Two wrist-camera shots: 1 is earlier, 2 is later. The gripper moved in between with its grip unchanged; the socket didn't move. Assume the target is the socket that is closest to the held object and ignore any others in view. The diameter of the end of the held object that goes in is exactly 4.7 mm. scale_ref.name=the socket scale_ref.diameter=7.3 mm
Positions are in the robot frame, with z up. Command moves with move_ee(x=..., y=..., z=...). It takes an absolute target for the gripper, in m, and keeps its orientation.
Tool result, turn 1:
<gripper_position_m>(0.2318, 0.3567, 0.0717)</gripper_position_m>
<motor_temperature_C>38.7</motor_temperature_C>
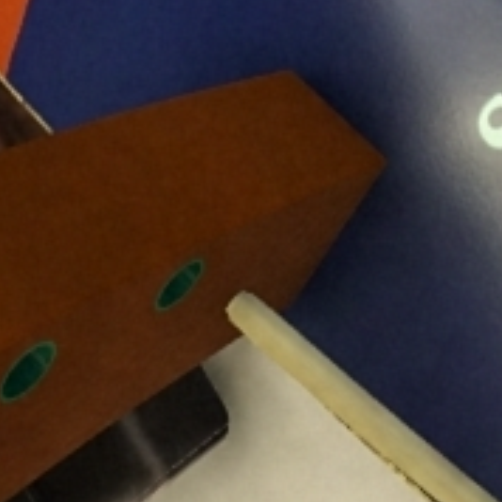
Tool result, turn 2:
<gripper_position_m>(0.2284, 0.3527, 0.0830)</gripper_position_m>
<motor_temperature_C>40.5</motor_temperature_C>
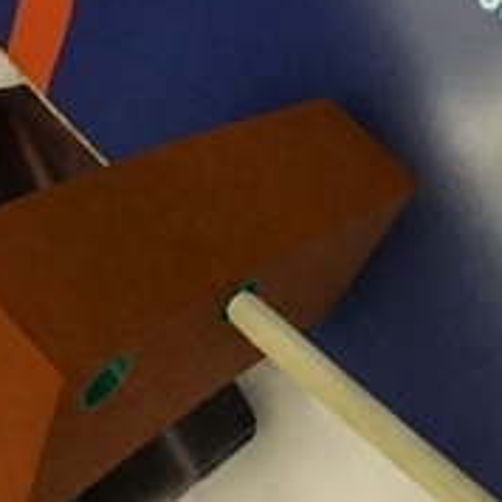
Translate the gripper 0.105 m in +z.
move_ee(x=0.2284, y=0.3527, z=0.1880)
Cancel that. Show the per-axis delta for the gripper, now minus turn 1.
(-0.0034, -0.0040, 0.0113)
